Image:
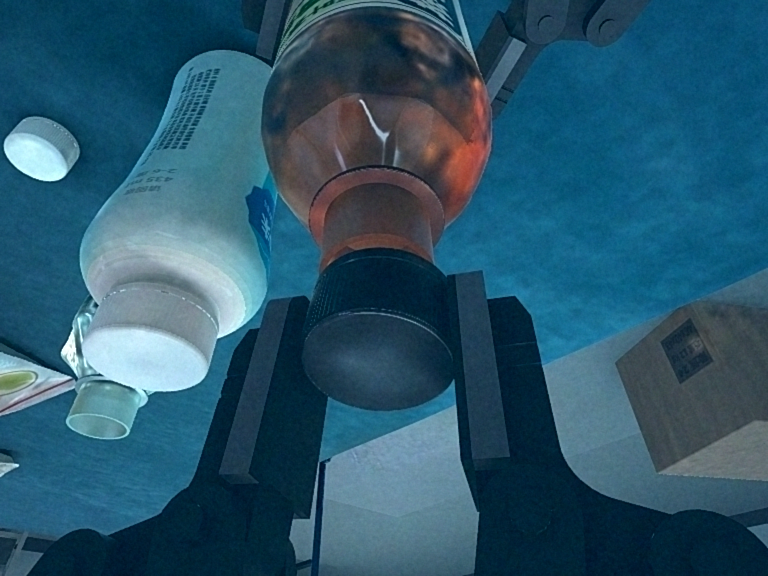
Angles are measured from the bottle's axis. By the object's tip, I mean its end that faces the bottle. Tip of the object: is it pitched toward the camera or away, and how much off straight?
Away, 7.4°
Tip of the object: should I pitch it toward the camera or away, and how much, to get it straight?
Toward, 7.4°
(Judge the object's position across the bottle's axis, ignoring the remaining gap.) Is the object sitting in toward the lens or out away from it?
out
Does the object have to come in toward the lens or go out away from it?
in
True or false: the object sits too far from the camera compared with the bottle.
True
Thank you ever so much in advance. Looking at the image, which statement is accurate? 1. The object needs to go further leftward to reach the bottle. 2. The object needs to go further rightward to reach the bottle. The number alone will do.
1
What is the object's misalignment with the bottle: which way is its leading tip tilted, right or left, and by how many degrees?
Right, 4.7 degrees
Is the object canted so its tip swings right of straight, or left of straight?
Right
